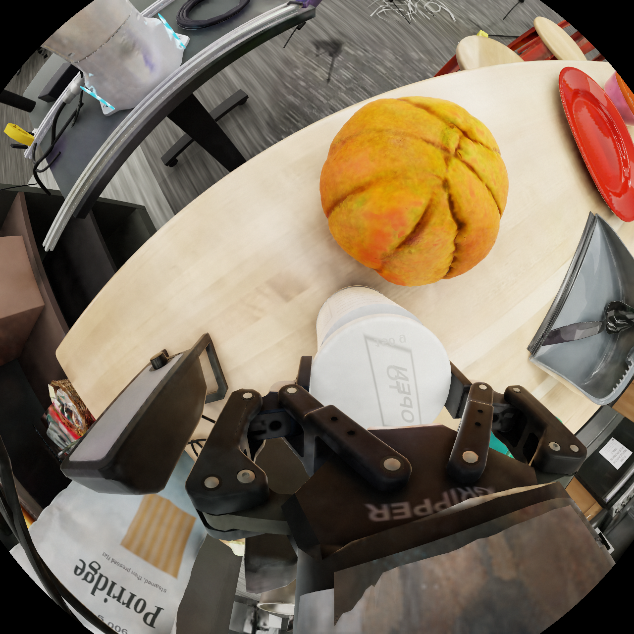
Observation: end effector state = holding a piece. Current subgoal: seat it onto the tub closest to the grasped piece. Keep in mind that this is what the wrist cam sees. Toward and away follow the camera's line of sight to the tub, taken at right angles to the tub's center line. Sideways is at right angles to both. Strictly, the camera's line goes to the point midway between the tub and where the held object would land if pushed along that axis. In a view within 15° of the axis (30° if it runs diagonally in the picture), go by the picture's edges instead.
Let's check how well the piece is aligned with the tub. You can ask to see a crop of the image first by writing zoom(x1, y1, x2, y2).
zoom(260, 250, 520, 510)
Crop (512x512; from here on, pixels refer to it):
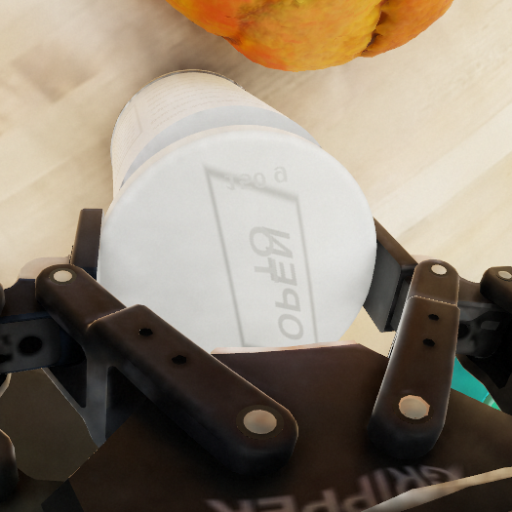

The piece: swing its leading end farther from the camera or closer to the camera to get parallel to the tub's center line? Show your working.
Leading end at [237, 263]
10 mm back along its center line: [244, 278]
If it were straight, that would be at [245, 280]
The difference has a component of 1.8 px closer to the camera
At about 3.13 px/mm, that's 1.8 / 3.13 = 0.6 mm
Its rear end leans asin(0.6 / 10) = 3° that way, so its leading end points farther from the camera
Final answer: Closer

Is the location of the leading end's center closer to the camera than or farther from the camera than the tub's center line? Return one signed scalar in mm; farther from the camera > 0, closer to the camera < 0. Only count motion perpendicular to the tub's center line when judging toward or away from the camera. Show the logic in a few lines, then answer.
Leading end at [237, 263], tub at [231, 220]
Gap along the axis ≈ 20.5 mm
Pushed straight on, it lands at [223, 234]
Its miss has a component of 8.3 px farther from the camera
Scale that way ≈ 2.81 px/mm
Offset = 8.3 / 2.81 = 3.0 mm
Final answer: 3.0

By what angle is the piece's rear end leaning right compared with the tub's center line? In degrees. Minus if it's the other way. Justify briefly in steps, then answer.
Leading end at [237, 263]
10 mm back along its center line: [244, 278]
If it were straight, that would be at [245, 280]
The difference has a component of 0.1 px left
At about 3.79 px/mm, that's 0.1 / 3.79 = 0.0 mm
Its rear end leans asin(0.0 / 10) = 0° that way
Final answer: 0

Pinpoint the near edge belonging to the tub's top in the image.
[178, 119]

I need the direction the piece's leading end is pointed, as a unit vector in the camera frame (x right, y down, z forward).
[0.03, -0.17, 0.98]

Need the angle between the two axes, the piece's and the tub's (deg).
3°
